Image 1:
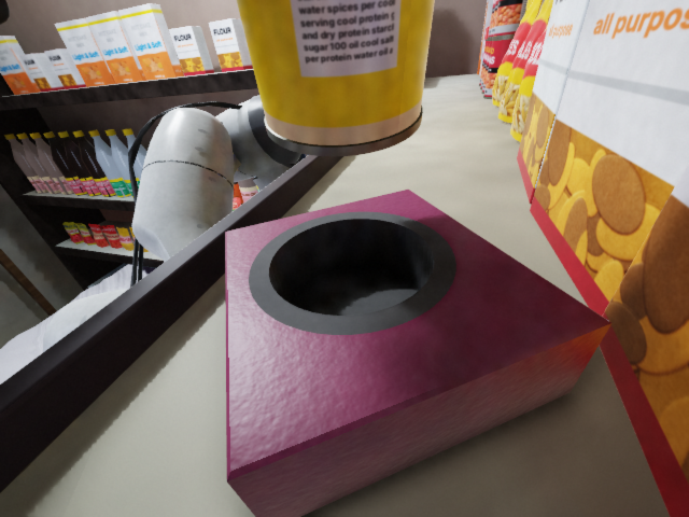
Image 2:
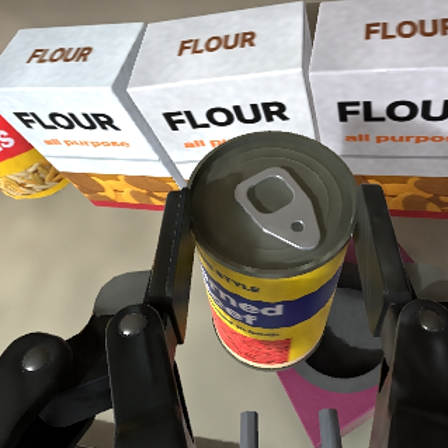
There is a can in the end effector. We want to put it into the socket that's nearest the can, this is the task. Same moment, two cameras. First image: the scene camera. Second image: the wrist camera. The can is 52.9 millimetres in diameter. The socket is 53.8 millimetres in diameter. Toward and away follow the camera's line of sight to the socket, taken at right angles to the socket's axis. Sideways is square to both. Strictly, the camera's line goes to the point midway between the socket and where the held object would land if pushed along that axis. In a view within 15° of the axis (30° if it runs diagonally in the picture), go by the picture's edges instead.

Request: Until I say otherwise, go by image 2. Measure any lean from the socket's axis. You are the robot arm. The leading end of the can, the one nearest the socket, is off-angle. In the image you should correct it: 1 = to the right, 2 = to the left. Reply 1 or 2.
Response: 1
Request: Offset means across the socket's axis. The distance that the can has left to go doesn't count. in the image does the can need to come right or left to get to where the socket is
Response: right
